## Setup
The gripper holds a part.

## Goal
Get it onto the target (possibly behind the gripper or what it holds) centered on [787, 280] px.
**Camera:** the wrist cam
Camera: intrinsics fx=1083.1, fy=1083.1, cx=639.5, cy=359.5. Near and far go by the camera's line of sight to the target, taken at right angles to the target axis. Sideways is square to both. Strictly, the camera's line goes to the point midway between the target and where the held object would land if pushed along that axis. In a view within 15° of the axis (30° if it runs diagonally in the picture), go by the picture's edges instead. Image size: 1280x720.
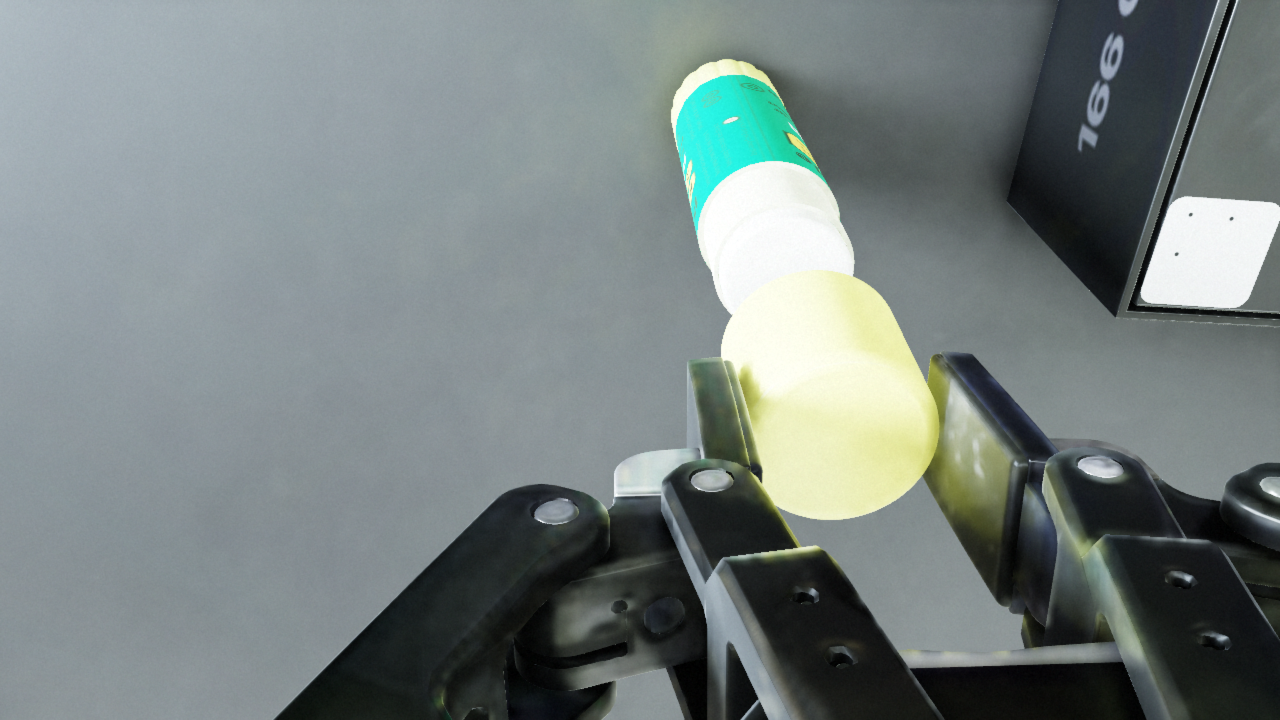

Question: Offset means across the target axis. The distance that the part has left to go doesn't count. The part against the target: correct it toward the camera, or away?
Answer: toward the camera

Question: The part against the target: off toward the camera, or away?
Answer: away

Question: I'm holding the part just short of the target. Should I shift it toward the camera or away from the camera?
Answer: I should shift it toward the camera.
